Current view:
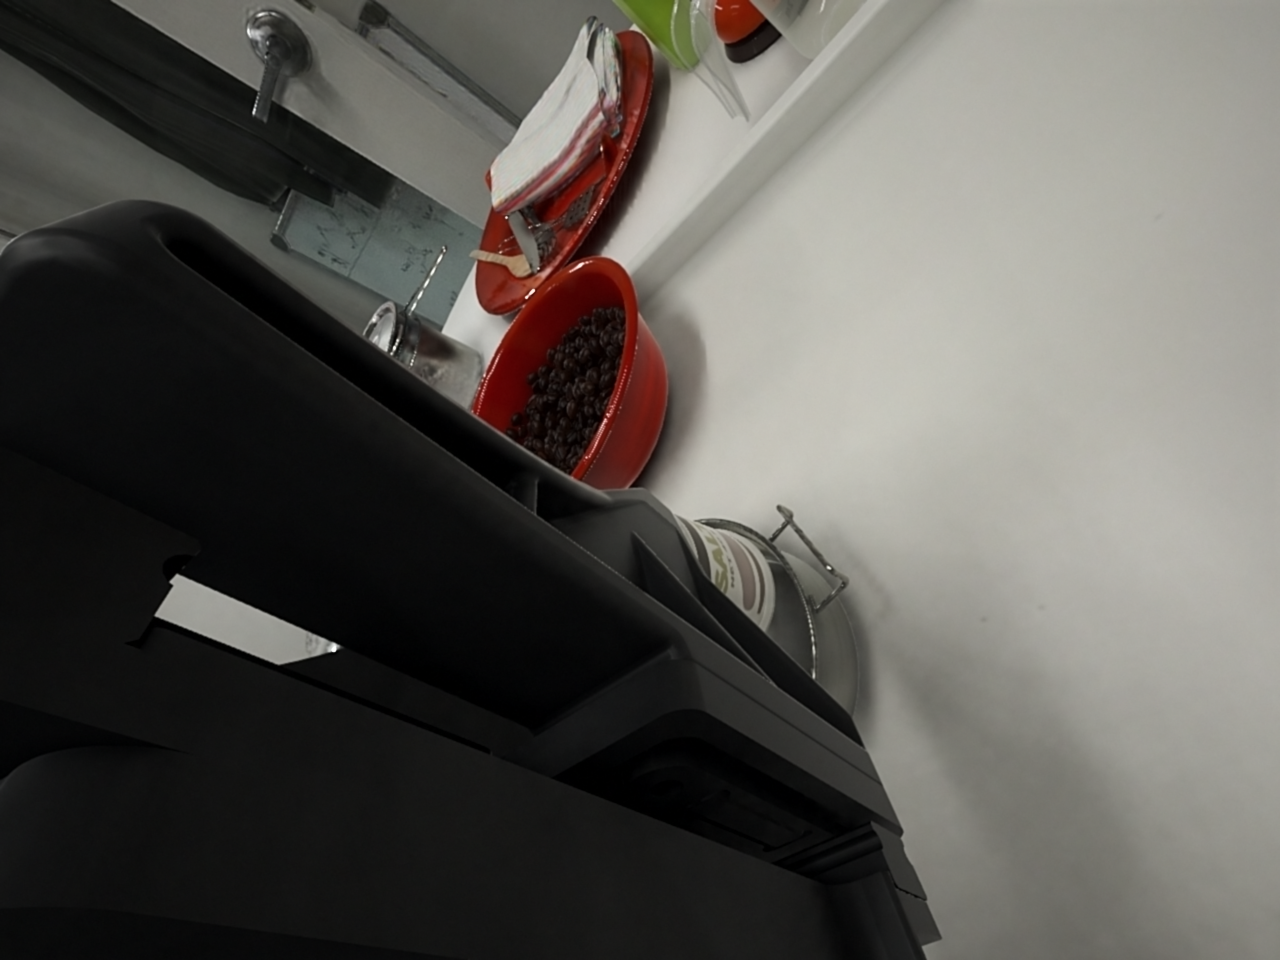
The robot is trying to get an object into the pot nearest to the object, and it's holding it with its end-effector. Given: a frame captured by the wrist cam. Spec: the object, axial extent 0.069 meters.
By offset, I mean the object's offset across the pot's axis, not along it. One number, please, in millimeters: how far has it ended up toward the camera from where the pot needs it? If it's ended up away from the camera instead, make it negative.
+12.3 mm

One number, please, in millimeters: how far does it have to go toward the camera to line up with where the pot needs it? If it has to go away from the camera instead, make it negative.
-12.3 mm

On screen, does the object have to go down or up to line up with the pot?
Down

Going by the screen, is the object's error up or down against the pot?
The error is up on the screen.

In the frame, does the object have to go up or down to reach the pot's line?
It has to go down in the frame.

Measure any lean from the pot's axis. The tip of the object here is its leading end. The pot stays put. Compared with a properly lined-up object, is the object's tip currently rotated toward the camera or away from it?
The tip is rotated 15° away from the camera.

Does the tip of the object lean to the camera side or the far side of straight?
It leans to the far side, by 15°.

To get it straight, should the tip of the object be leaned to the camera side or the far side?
Lean it 15° to the camera side.
